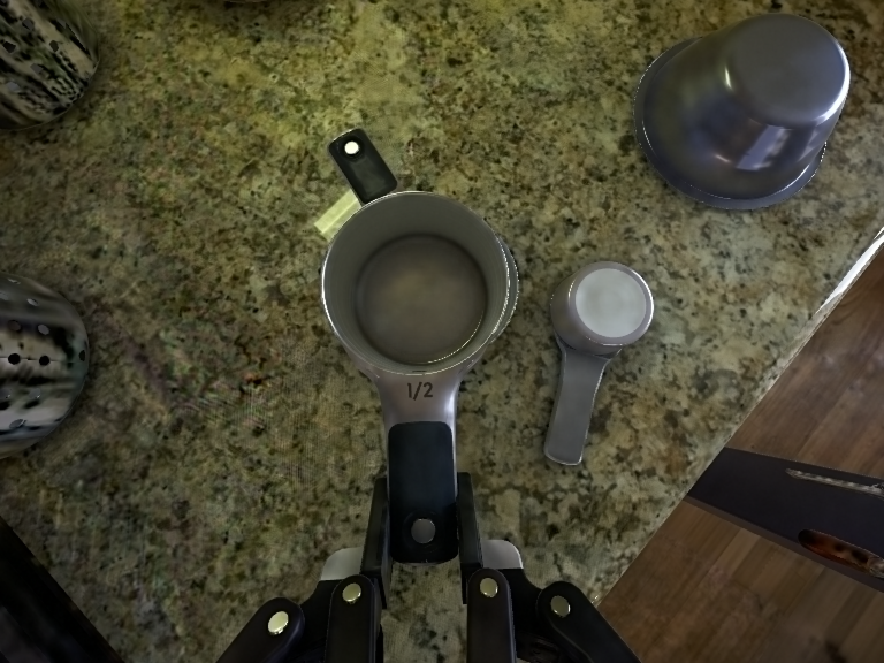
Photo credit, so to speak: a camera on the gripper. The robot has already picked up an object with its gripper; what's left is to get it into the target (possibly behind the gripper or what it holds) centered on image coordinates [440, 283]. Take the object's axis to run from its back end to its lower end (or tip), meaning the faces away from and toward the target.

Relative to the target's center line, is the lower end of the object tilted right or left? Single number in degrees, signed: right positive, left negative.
1

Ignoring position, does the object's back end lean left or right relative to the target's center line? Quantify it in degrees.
Left, 1°

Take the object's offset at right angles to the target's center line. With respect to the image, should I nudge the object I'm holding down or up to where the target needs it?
up

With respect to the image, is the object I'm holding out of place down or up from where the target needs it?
down

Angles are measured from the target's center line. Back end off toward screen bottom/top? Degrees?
Toward screen bottom, 3°

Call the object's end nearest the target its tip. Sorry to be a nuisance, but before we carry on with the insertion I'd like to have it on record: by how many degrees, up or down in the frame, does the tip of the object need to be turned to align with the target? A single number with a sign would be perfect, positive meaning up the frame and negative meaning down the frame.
-3°

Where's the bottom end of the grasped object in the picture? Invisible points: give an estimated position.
(420, 298)

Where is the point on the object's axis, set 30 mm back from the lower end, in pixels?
(415, 284)

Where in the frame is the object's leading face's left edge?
(351, 298)

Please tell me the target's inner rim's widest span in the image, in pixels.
152 px

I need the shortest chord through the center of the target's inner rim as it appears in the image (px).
146 px

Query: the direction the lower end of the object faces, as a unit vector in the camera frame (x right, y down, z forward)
[0.00, 0.10, 1.00]

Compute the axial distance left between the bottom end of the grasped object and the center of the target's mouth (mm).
25 mm

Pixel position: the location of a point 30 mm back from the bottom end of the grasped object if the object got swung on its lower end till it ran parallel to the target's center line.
(416, 280)

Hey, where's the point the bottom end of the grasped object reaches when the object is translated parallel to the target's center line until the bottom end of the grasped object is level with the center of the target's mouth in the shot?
(422, 309)

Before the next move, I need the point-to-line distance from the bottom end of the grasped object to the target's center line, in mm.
17 mm
